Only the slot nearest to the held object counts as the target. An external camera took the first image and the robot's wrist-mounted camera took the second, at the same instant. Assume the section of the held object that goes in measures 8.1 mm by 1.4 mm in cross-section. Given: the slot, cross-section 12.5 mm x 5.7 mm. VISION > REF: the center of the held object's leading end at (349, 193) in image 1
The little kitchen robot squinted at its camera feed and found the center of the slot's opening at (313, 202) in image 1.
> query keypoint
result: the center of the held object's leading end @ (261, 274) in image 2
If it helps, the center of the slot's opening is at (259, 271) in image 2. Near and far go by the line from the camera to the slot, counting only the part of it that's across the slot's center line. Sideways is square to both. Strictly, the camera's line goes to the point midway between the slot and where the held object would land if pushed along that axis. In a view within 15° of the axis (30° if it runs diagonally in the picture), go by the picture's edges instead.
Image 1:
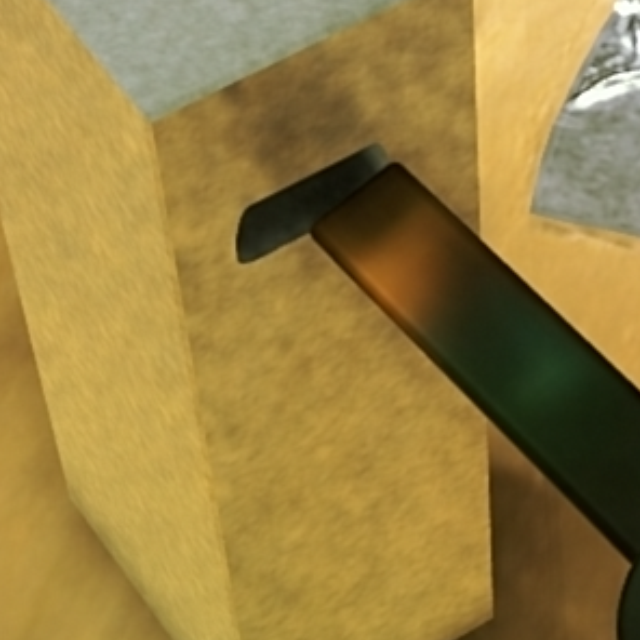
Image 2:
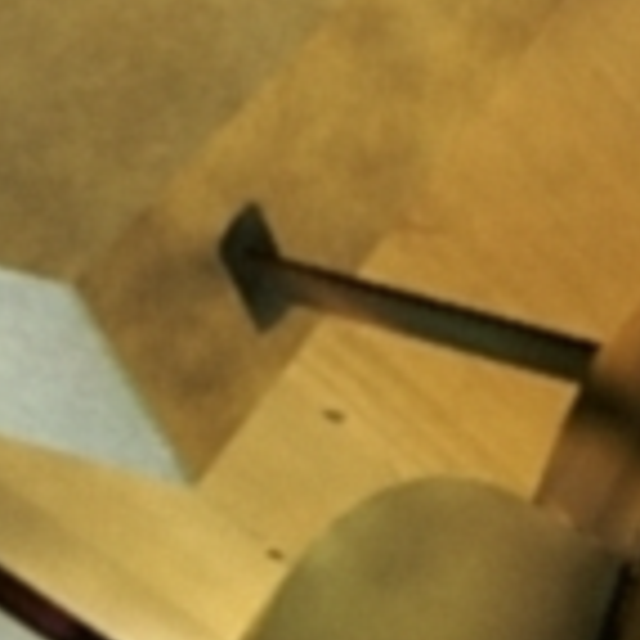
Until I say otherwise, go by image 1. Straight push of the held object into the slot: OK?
No. Tilt the held object's tail end 4° to the left and 3° away from the viewer, pivoting on its leading end. Turn it 15° clockwise, as seen from its tail end. Move the held object 2.3 mm to the left. Then slide it straight in.
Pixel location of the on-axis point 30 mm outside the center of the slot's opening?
(565, 495)
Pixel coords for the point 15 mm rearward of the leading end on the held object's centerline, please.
(480, 319)
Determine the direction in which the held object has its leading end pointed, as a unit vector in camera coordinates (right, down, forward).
[-0.60, -0.58, 0.55]
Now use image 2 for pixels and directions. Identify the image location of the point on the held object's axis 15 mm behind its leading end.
(416, 319)
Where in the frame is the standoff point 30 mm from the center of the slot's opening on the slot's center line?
(587, 349)
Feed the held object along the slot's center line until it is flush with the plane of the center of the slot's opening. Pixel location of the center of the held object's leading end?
(240, 269)
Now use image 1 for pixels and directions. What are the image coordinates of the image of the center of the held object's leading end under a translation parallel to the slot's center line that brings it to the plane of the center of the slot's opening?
(334, 175)
